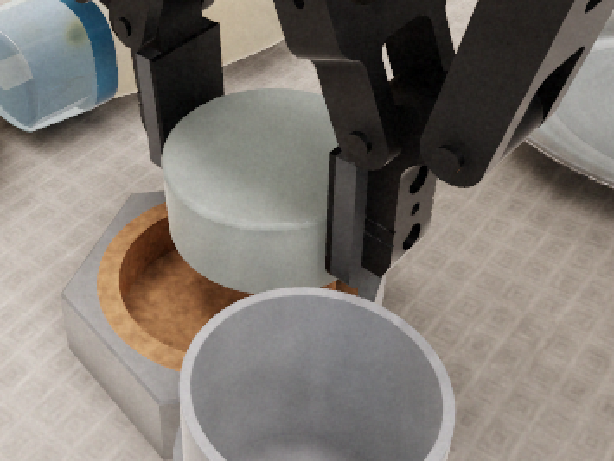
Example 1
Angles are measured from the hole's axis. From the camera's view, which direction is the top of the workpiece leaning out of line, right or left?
Left
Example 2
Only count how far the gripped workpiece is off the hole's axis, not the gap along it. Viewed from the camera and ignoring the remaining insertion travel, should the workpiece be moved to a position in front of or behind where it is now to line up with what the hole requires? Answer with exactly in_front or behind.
in_front
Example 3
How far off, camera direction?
12.0 mm too far from the camera.
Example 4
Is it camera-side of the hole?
No.
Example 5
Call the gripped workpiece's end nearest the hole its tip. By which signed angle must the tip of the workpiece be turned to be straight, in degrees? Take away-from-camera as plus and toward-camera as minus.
-3°
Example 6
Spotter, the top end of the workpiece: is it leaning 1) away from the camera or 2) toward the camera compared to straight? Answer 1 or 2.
2
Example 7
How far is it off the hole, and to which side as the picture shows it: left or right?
11.3 mm to the right
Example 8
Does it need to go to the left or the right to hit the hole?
left
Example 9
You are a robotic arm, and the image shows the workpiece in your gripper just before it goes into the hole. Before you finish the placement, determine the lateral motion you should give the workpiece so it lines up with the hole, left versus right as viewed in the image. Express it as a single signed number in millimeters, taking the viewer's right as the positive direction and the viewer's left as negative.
-11.3 mm
